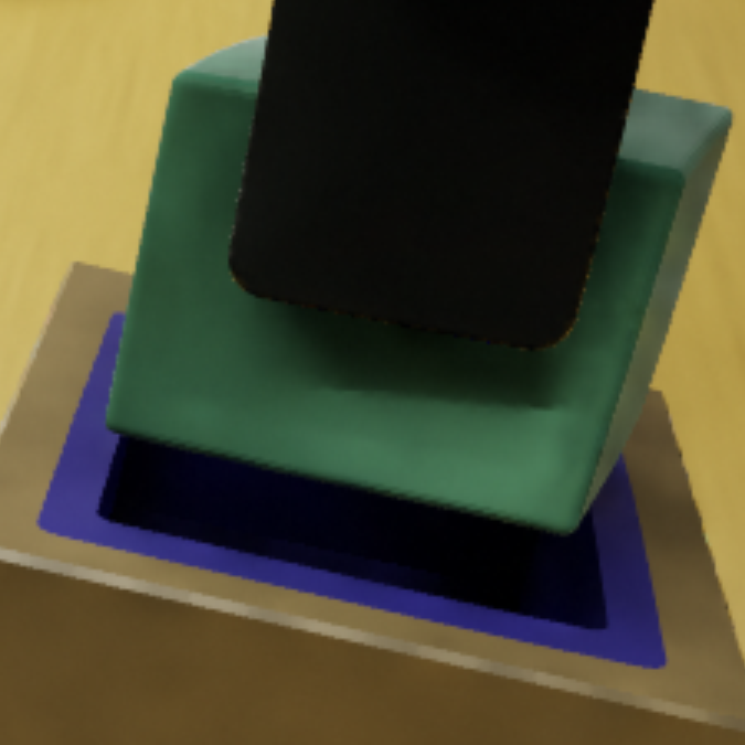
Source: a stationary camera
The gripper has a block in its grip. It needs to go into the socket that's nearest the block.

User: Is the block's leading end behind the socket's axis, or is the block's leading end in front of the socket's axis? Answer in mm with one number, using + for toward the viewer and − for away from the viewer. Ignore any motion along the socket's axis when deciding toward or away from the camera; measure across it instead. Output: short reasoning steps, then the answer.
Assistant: Leading end at [385, 429], socket at [357, 467]
Gap along the axis ≈ 3.0 mm
Pushed straight in, it lands at [375, 464]
Its miss has a component of 6.5 px away from the viewer
Scale that way ≈ 5.13 px/mm
Offset = 6.5 / 5.13 = 1.3 mm
Answer: -1.3
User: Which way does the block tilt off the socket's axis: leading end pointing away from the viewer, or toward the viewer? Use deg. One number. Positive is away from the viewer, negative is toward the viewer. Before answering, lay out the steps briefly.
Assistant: Leading end at [385, 429]
10 mm back along its center line: [415, 300]
If it were straight, that would be at [420, 304]
The difference has a component of 2.8 px away from the viewer
At about 4.35 px/mm, that's 2.8 / 4.35 = 0.6 mm
Its tail end leans asin(0.6 / 10) = 3° that way, so its leading end points toward the viewer
Answer: -3
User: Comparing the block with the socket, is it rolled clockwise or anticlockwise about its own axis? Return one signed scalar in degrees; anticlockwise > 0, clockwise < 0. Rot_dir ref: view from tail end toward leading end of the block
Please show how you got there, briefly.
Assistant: Across its leading end, its midline runs from [177, 374] to [606, 487]
Matched to the socket, that would run from [166, 389] to [607, 470]
So it's rolled about 14° clockwise
Answer: -14
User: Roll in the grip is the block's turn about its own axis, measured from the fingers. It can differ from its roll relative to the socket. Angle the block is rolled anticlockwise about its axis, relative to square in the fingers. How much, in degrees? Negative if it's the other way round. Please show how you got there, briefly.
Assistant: Across its leading end, its midline runs from [177, 374] to [606, 487]
Square in the fingers, that would run from [170, 382] to [608, 478]
So it's rolled about 8° clockwise
Answer: -8
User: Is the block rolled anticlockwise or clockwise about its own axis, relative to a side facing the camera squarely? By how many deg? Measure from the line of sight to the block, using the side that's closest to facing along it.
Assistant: clockwise, 9°
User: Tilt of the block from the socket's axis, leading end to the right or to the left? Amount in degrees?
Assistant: right, 3°
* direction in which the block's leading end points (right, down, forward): [-0.14, 0.90, 0.42]
